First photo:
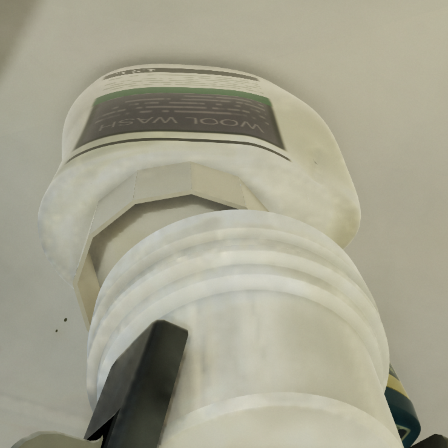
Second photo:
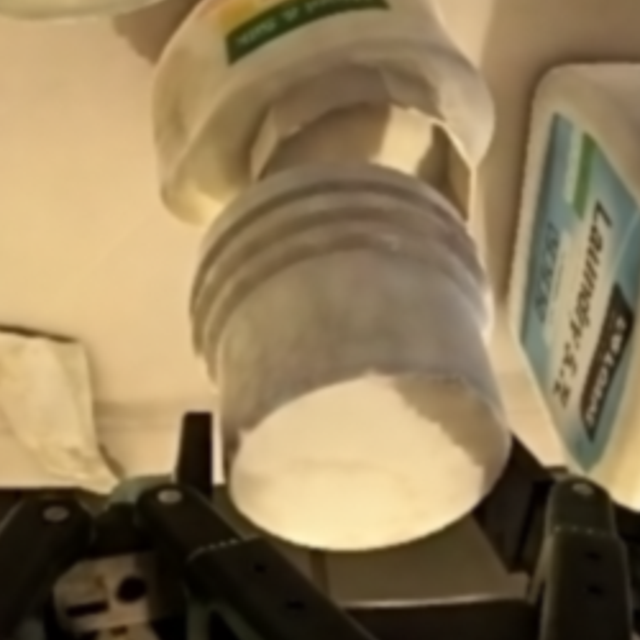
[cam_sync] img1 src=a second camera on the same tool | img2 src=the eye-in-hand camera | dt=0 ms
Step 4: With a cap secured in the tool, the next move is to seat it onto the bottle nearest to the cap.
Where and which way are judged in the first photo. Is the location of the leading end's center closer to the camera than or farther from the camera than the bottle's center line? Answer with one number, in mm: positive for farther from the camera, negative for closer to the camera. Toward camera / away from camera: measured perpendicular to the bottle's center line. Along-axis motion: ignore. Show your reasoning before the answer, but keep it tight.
The first photo: leading end at [235, 328], bottle at [183, 287]
The second photo: leading end at [336, 283], bottle at [366, 204]
Let g be the gap along the axis, d the offset away from the first photo's camera, and s the offset to the right in the first photo
s ≈ 14.0 mm
In the first photo it looks 11.3 mm out along the axis: 0.51 g + 0.86 d - 0.06 s = 11.3
In the second photo it looks 17.4 mm out along the axis: 0.53 g - 0.83 d + 0.17 s = 17.4
Solving: g = 26.2 mm, d = -1.4 mm
So: -1.4
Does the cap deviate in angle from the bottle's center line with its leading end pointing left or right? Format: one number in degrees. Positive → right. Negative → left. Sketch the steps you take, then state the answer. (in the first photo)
Leading end at [235, 328]
30 mm back along its center line: [245, 403]
If it were straight, that would be at [245, 403]
The difference has a component of 0.5 px left
At about 4.38 px/mm, that's 0.5 / 4.38 = 0.1 mm
Its tail end leans asin(0.1 / 30) = 0° that way
So: 0
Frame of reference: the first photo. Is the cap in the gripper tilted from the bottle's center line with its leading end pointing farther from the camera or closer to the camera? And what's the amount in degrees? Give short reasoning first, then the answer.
Leading end at [235, 328]
30 mm back along its center line: [245, 403]
If it were straight, that would be at [245, 403]
The difference has a component of 0.5 px closer to the camera
At about 3.45 px/mm, that's 0.5 / 3.45 = 0.1 mm
Its tail end leans asin(0.1 / 30) = 0° that way
So: 0 deg
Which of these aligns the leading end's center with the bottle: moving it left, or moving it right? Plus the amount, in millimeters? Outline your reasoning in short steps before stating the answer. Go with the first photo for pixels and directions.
Leading end at [235, 328], bottle at [183, 287]
Gap along the axis ≈ 26.2 mm
Pushed straight on, it lands at [229, 279]
Its miss has a component of 45.7 px right
Scale that way ≈ 3.26 px/mm
Offset = 45.7 / 3.26 = 14.0 mm
So: left, 14.0 mm
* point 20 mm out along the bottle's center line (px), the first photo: [184, 324]
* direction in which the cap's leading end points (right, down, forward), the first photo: [-0.14, -0.39, 0.91]
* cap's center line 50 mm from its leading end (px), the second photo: [362, 427]
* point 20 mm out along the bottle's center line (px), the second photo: [378, 243]
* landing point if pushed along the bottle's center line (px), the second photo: [325, 229]
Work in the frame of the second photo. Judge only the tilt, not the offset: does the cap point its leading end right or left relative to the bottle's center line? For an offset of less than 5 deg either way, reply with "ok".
ok
